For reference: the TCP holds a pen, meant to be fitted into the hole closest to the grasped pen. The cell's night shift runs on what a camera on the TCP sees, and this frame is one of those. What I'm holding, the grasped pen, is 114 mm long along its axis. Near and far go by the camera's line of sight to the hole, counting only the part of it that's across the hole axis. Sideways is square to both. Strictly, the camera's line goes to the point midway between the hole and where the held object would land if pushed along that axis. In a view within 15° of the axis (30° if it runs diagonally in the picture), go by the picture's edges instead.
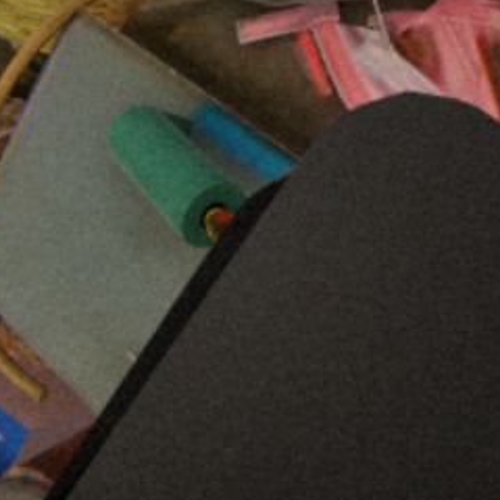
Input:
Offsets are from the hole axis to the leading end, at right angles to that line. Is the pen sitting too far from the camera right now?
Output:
No

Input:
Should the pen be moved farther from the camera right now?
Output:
Yes

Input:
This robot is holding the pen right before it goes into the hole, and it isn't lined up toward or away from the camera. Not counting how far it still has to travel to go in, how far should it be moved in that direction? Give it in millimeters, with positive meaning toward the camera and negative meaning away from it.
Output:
-4.8 mm
